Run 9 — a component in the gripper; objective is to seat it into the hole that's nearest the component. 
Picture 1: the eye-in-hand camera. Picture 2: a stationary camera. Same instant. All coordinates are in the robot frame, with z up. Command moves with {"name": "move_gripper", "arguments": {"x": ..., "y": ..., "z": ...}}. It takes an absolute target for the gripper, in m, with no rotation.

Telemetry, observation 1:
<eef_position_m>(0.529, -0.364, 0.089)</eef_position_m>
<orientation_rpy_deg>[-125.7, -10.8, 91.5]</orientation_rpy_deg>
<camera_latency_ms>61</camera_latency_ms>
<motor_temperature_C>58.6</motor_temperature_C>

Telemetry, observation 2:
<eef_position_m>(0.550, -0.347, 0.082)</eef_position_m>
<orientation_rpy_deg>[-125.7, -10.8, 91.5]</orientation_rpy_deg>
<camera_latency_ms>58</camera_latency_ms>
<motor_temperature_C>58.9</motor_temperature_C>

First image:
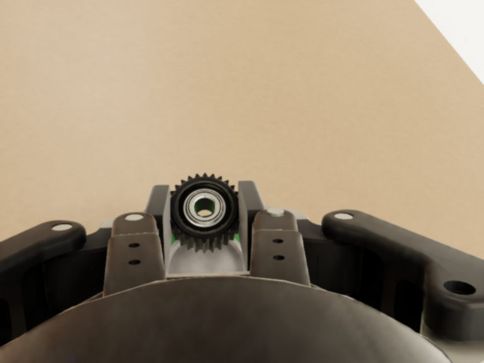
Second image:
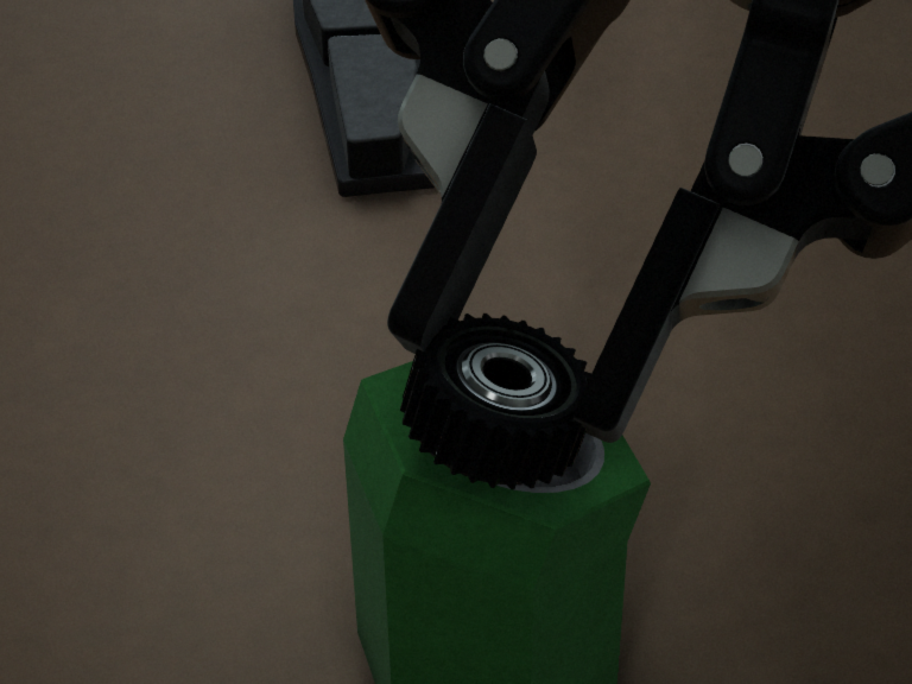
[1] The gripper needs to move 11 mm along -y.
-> {"name": "move_gripper", "arguments": {"x": 0.550, "y": -0.358, "z": 0.082}}
